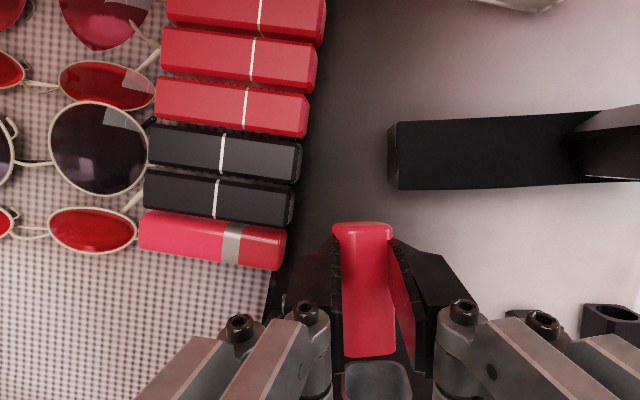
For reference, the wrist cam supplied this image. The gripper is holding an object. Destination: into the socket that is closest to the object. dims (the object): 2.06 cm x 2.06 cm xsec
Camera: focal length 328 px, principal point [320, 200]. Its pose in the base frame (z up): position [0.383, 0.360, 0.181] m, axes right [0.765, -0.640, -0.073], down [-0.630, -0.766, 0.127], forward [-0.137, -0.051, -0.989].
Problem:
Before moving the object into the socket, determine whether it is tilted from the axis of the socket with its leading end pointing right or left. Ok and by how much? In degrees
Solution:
1 degree left

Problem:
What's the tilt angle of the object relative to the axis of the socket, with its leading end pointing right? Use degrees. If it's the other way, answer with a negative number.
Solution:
-1

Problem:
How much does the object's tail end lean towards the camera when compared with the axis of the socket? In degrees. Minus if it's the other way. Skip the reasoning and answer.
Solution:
-6

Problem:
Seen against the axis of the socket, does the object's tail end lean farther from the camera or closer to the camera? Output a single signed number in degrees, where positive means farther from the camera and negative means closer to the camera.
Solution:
6

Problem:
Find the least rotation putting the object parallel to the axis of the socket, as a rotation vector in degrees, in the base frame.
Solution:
[5, -3, 1]

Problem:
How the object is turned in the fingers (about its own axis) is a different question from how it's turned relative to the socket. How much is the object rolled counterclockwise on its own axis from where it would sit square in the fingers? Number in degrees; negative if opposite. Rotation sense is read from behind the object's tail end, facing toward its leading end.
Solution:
10

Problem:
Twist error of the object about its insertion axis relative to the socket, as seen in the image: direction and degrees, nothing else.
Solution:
counterclockwise 12°

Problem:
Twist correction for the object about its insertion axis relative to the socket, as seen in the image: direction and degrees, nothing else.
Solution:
clockwise 12°

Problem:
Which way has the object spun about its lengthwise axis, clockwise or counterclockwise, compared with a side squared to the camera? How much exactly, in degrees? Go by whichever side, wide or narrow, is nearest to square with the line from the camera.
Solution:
14 degrees counterclockwise

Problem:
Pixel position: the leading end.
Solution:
[364, 343]

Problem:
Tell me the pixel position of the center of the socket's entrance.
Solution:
[374, 381]

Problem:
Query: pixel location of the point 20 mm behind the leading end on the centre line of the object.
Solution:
[362, 291]

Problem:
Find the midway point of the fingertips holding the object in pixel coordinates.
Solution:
[359, 242]

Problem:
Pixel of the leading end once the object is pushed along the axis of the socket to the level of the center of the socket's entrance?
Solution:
[366, 380]

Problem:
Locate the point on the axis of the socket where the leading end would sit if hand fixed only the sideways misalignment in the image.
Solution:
[373, 343]
